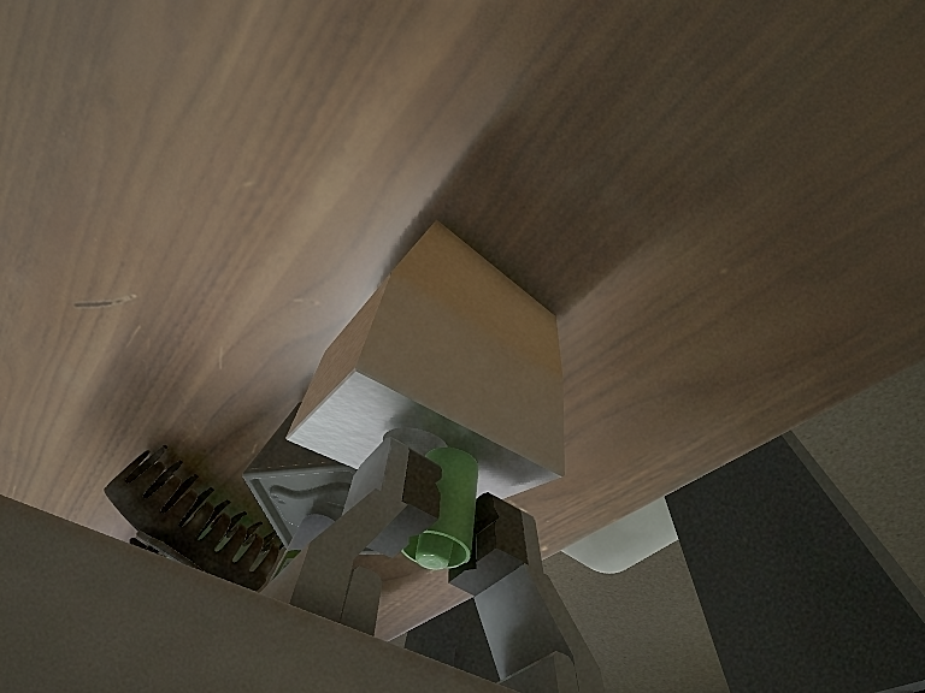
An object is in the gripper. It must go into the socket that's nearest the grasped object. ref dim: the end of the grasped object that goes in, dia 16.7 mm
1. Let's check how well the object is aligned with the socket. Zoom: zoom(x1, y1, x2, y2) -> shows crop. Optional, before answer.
zoom(370, 410, 620, 660)
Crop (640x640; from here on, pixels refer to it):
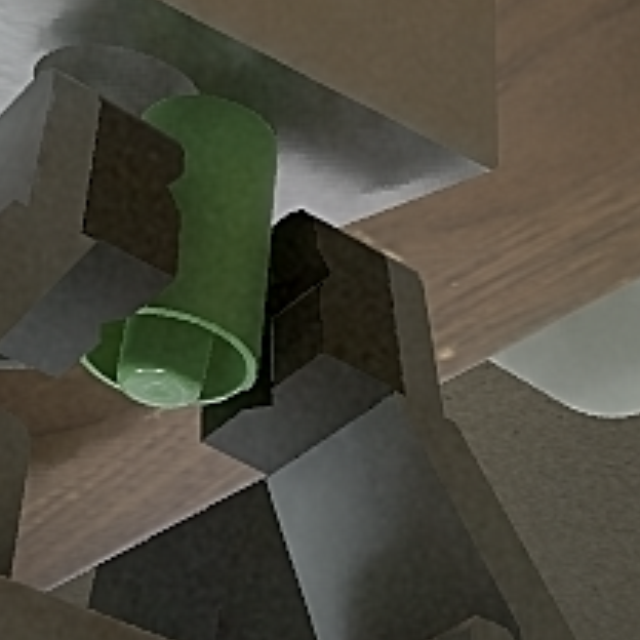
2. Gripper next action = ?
Tilt the object's rear end 2.0 deg to the right and 10.1 deg away from the viewer, pivoting on its leading end. Shift the object 11 mm to the left and 2 mm toward the viewer. Then slide it straight in.
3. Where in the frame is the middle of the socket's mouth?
x=116, y=89
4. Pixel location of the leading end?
x=207, y=140
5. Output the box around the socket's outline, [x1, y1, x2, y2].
[33, 44, 199, 130]
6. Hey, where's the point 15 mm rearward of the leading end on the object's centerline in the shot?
x=182, y=267
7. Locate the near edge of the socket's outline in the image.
x=121, y=47
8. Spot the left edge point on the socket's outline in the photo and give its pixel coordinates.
x=33, y=73
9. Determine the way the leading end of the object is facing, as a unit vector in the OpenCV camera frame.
[0.14, -0.61, 0.78]
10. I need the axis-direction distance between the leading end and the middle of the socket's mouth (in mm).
3 mm
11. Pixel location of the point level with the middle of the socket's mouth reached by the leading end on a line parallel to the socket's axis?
x=211, y=117
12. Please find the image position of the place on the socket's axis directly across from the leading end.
x=111, y=112
